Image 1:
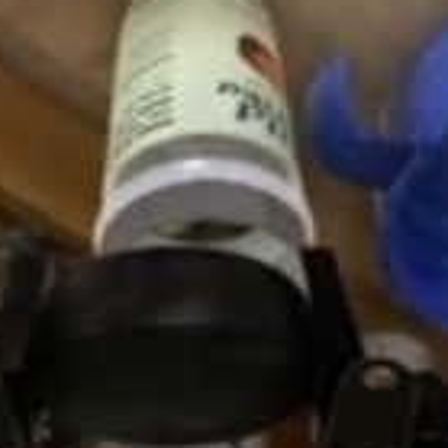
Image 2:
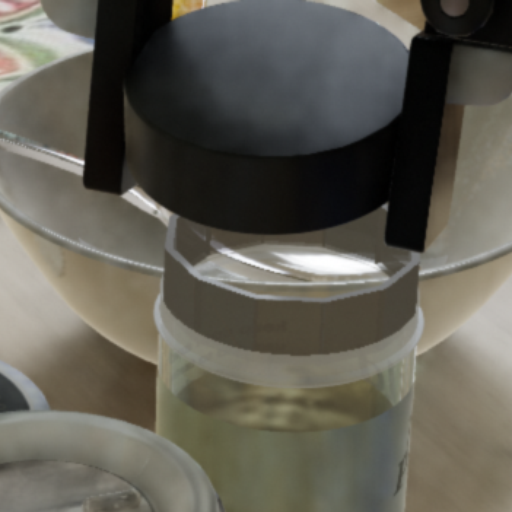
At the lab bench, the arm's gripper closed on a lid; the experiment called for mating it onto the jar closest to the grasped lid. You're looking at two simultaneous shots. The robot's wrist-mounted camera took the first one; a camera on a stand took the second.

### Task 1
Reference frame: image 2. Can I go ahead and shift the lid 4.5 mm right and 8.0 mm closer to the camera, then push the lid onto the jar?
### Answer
Not yet. Swing the lid's back end 2° right and 9° farther from the camera, pivoting on its leading end. Then make that move, and slide it straight on.
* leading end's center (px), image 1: (173, 324)
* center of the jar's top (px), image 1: (205, 295)
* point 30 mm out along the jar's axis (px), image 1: (209, 413)
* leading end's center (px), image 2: (272, 148)
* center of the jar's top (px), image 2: (293, 239)
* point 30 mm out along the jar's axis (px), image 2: (302, 81)
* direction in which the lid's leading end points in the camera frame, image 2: [-0.03, 0.80, 0.60]
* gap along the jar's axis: 13.5 mm
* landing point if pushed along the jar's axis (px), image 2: (268, 216)
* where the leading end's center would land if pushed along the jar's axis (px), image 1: (173, 274)
